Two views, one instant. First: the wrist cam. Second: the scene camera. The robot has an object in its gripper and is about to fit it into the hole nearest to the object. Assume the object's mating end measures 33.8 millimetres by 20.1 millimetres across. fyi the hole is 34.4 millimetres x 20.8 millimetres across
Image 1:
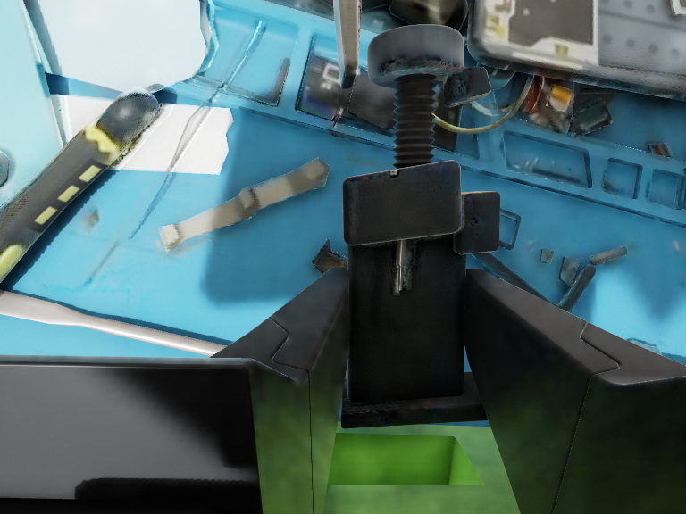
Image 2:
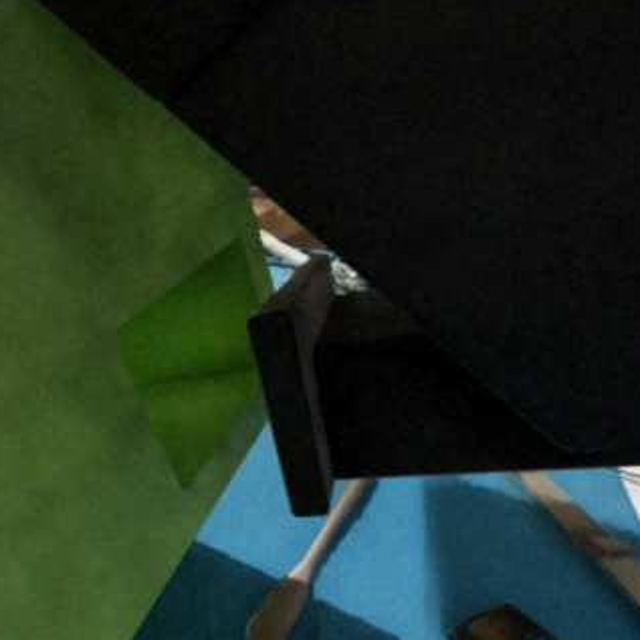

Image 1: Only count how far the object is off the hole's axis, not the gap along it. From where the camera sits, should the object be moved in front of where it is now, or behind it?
in front

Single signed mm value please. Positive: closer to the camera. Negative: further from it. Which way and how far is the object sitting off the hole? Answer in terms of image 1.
-3.3

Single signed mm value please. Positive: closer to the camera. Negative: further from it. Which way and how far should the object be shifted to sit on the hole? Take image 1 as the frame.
3.3

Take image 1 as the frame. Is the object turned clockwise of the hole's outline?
Yes.

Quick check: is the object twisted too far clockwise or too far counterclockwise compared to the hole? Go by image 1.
clockwise

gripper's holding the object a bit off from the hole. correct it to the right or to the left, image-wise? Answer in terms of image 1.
to the left

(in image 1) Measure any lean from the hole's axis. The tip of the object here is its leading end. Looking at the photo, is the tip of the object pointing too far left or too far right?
It's pointing too far right.

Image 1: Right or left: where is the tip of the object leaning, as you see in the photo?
right
